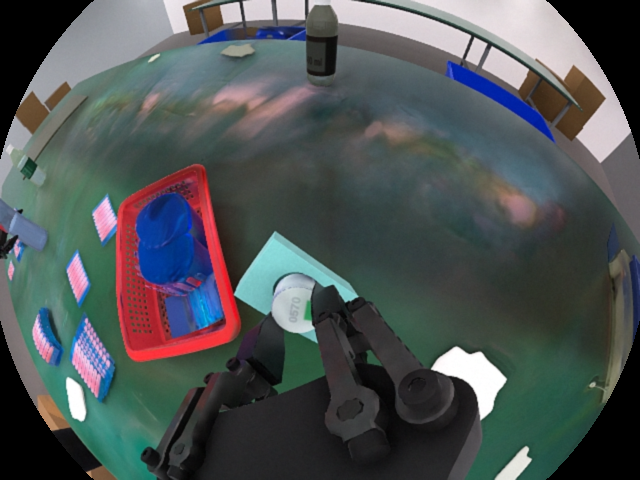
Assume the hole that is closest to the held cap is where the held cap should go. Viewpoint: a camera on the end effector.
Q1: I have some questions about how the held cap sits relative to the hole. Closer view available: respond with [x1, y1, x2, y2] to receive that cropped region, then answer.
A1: [240, 220, 350, 330]
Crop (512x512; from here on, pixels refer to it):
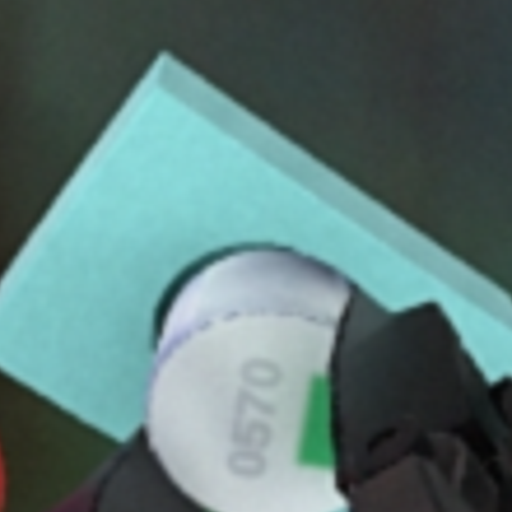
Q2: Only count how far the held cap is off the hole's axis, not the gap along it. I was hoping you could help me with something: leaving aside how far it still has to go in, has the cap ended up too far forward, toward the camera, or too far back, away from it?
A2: forward
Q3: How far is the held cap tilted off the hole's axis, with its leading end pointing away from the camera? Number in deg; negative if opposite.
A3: 2.9
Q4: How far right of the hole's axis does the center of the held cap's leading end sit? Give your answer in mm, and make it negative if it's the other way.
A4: 2.7
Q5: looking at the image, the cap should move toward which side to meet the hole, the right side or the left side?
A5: the left side
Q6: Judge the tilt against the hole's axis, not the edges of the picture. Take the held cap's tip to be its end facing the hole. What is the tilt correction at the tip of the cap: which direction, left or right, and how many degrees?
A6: Left, 6.1°
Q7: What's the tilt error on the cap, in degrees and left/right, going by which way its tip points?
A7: 6.1° right
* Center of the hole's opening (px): (254, 339)
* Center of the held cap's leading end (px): (273, 354)
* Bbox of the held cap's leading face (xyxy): [163, 248, 386, 451]
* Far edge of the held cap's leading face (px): (287, 451)
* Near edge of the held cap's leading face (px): (260, 248)
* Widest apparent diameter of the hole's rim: 206 px
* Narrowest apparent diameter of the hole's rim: 184 px
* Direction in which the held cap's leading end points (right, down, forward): [-0.05, -0.18, 0.98]
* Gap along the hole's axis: 24.3 mm
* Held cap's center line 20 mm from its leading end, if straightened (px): (285, 424)
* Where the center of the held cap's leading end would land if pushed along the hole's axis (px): (263, 288)
